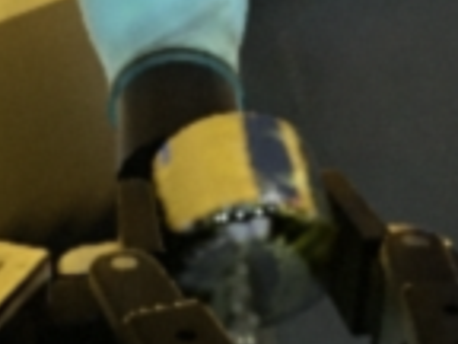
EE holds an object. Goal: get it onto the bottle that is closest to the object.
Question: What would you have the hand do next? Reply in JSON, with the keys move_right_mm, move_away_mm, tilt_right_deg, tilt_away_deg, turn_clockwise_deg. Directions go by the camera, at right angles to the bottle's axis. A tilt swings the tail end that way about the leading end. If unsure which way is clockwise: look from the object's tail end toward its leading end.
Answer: {"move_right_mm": -11.6, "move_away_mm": 9.7, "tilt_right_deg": -1, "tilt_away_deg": 4, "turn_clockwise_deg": 0}
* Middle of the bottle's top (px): (184, 183)
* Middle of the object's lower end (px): (232, 179)
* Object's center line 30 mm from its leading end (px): (251, 279)
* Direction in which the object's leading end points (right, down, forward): [0.00, -0.60, 0.80]
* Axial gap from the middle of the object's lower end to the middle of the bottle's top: 10 mm
